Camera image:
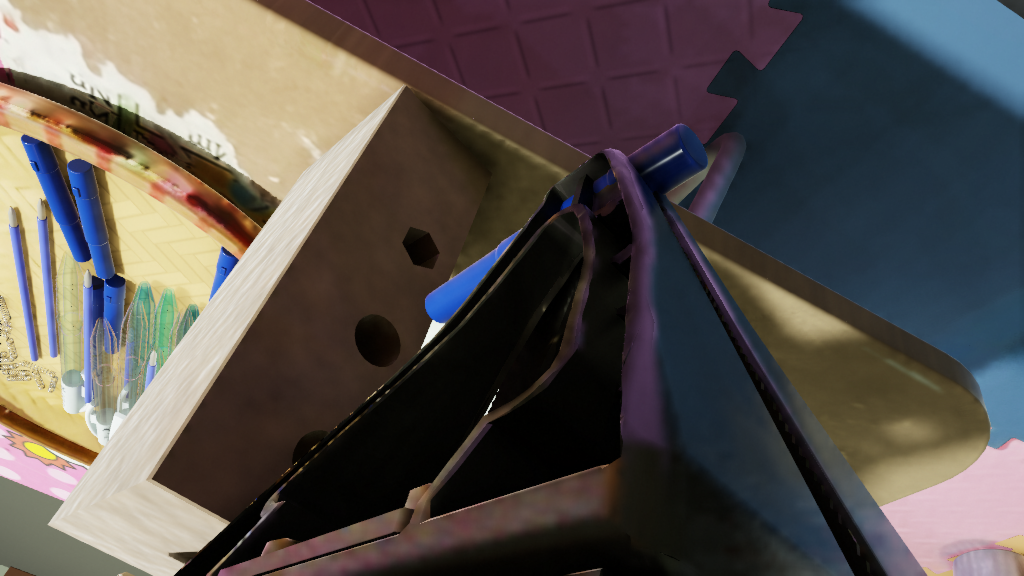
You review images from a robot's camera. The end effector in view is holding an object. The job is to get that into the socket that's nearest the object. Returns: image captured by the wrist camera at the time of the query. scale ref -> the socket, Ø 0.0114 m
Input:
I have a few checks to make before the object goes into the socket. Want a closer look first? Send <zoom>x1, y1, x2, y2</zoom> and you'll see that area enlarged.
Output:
<zoom>290, 230, 520, 460</zoom>
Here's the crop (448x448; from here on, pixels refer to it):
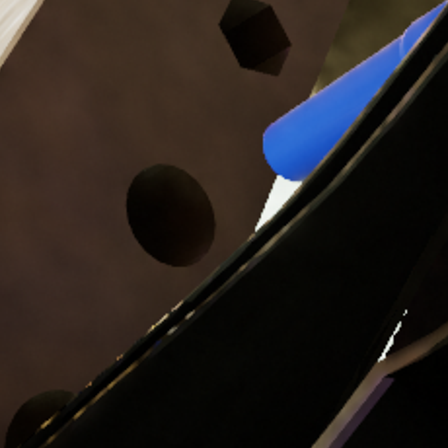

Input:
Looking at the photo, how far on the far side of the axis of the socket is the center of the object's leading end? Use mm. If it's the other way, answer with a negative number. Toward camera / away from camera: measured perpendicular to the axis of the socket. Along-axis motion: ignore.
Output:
-2
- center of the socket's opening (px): (171, 215)
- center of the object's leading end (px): (287, 153)
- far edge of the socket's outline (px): (208, 196)
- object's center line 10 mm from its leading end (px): (354, 110)
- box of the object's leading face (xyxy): [260, 123, 313, 183]
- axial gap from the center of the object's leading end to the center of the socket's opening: 21 mm
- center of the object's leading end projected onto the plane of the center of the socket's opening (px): (160, 218)
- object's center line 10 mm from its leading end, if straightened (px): (357, 117)
